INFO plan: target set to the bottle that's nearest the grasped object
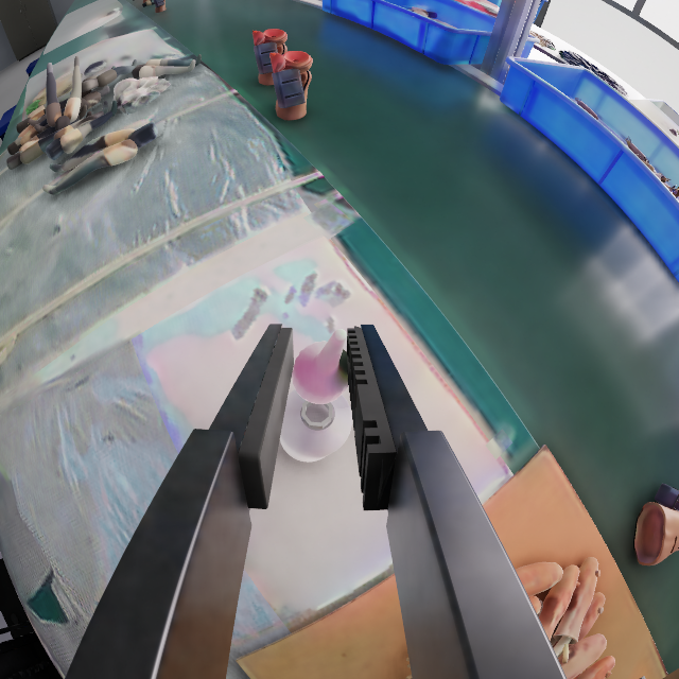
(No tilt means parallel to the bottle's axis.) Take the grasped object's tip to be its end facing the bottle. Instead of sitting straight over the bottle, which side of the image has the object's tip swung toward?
Left
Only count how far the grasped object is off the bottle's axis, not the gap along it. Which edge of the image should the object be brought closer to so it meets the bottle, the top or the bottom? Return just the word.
bottom
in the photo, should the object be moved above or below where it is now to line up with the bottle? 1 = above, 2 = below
2
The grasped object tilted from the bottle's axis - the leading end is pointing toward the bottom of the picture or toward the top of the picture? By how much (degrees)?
Up, 2 degrees
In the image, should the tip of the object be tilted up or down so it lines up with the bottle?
down
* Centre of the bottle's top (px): x=317, y=410
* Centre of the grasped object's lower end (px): x=319, y=377
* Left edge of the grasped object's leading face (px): x=291, y=376
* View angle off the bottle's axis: 12 degrees
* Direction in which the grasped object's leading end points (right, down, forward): [-0.17, 0.36, 0.92]
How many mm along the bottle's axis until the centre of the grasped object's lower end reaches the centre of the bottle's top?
Can't tell exactly when looking along the axis: probably 29 to 44 mm. A look from the side would help.
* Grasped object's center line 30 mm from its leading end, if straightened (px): x=319, y=336
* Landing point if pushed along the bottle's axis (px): x=319, y=404
